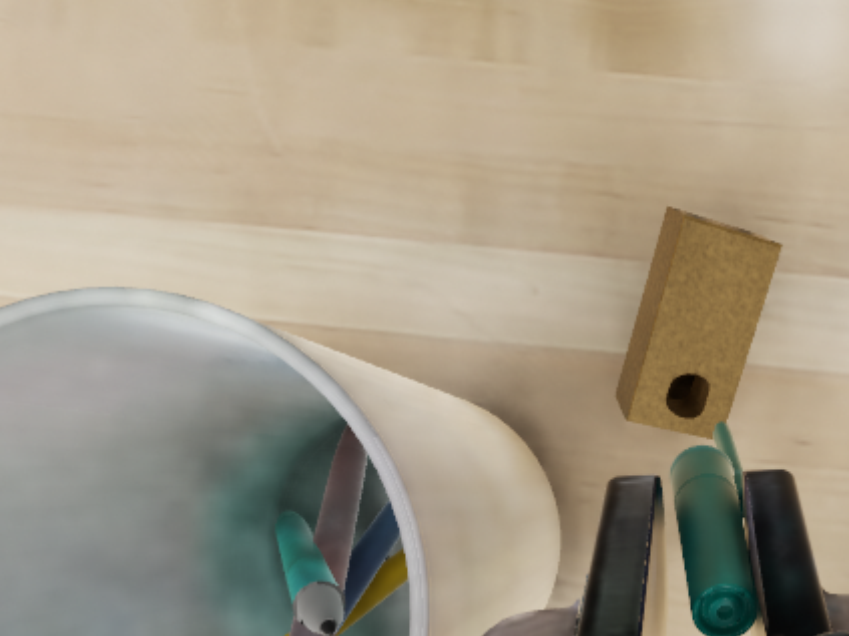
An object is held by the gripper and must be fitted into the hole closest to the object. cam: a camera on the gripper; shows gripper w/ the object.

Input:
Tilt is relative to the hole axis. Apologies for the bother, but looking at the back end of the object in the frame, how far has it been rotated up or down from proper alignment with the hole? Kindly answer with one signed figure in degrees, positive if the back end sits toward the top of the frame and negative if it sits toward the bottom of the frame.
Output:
-1.7°
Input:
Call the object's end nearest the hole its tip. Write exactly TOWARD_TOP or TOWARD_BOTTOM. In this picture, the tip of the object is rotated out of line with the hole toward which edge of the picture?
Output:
TOWARD_TOP
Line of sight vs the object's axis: 21.5°
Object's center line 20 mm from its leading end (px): (730, 474)
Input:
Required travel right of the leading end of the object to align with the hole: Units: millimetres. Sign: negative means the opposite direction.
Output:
0.6
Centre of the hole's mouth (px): (687, 395)
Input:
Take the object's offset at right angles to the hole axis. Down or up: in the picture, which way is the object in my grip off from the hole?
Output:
up
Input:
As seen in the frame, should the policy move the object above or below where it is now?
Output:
Below
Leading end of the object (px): (720, 428)
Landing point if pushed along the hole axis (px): (684, 379)
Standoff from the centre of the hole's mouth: 32.5 mm
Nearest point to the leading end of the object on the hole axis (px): (723, 447)
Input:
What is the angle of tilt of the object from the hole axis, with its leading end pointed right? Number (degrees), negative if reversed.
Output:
9.1
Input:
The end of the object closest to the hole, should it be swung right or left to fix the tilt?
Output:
It should be swung left.
